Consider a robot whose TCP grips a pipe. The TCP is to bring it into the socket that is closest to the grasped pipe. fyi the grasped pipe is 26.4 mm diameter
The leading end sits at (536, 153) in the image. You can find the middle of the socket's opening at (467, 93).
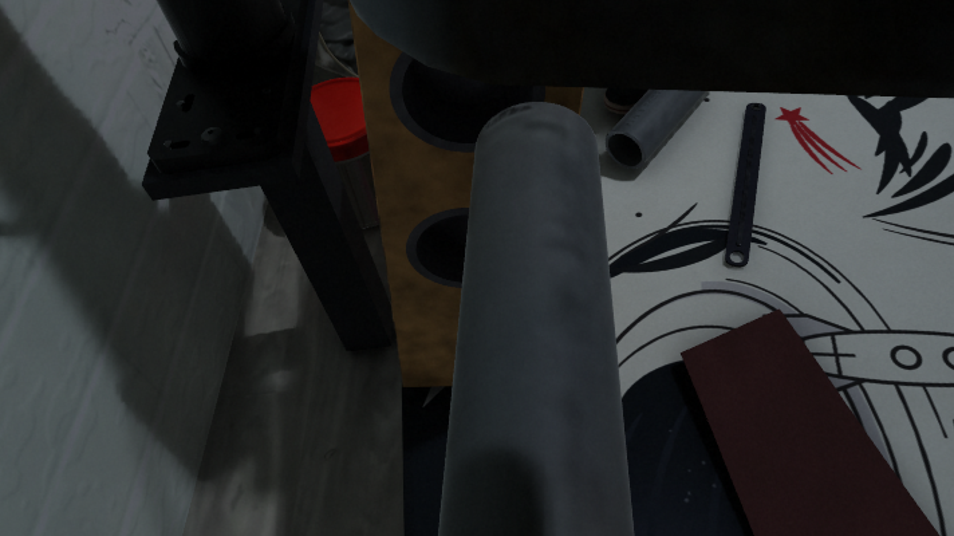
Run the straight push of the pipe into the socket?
No. Swing the pipe's rear end 4 degrees right and 5 degrees to the far side, pivoting on its leading end. Shift the pipe 14.4 mm left. Then guide it straight in.

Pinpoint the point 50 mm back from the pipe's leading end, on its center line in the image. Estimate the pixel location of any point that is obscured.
(535, 335)

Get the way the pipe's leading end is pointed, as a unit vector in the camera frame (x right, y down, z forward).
[0.04, -0.73, 0.68]

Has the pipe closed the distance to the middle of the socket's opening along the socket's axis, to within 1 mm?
no

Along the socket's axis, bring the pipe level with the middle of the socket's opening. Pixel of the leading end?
(529, 90)
